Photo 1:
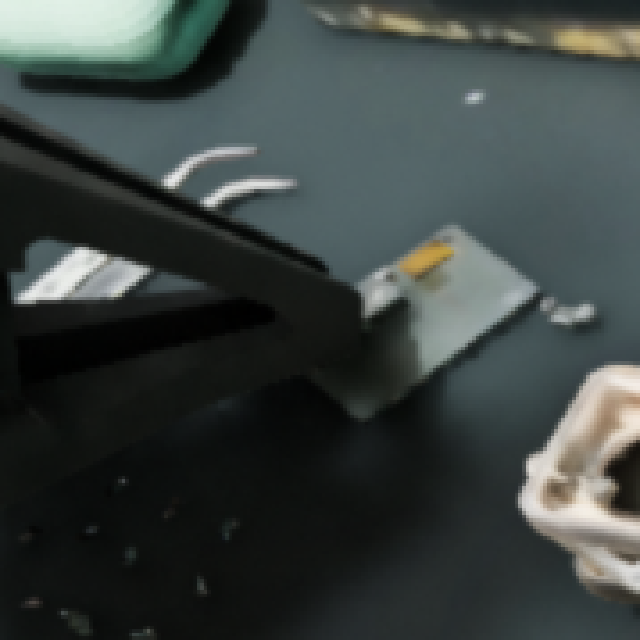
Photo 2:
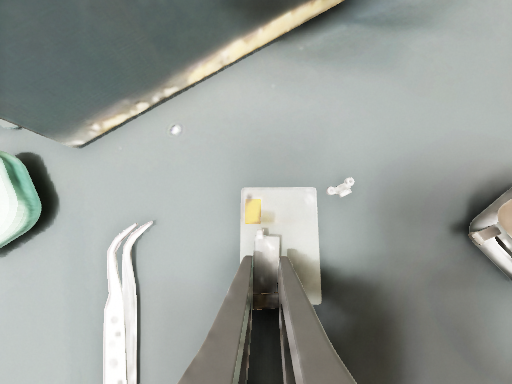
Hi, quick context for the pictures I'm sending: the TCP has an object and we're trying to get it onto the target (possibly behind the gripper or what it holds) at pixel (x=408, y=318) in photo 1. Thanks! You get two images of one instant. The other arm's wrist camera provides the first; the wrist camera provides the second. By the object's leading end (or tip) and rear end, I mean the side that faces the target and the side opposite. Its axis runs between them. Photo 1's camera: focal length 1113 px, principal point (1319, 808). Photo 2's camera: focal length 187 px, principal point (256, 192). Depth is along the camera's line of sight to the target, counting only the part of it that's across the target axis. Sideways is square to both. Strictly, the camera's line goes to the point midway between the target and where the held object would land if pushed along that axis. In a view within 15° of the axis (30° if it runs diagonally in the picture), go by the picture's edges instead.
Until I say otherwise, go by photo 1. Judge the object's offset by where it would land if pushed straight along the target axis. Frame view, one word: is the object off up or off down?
down
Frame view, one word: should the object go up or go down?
up
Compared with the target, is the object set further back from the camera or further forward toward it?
Further back
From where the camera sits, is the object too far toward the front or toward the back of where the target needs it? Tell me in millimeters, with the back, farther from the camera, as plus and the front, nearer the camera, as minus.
+5.3 mm
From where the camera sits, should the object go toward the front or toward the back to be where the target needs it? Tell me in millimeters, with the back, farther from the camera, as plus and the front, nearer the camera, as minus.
-5.3 mm
